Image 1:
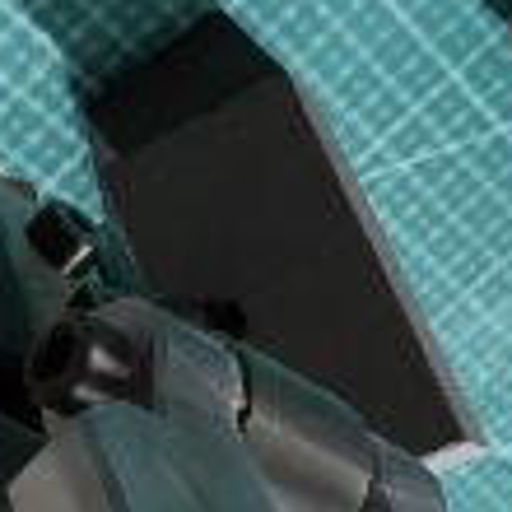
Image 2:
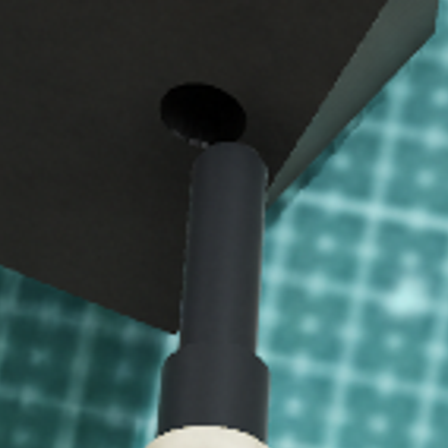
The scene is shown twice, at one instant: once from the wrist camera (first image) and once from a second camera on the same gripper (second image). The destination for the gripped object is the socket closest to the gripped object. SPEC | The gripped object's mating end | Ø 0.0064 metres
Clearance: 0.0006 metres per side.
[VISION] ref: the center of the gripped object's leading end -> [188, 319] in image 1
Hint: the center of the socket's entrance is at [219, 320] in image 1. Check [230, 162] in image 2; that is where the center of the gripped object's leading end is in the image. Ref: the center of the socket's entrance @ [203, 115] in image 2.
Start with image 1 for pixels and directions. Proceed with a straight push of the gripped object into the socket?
Not yet. Tilt the gripped object's rear end 7.8° up in the image and 3.4° towards the camera, pivoting on its leading end. Move the gripped object 1.6 mm up in the image and 3.6 mm towards the camera. Then guide it straight in.
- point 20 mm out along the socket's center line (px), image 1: [173, 301]
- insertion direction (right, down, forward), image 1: [0.49, 0.25, 0.83]
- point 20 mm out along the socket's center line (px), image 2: [152, 293]
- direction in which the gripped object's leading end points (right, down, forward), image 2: [0.05, -0.83, 0.56]
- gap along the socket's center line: 2.4 mm
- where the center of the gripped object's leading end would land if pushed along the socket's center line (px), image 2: [235, 142]
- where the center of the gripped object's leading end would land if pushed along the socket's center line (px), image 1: [194, 321]
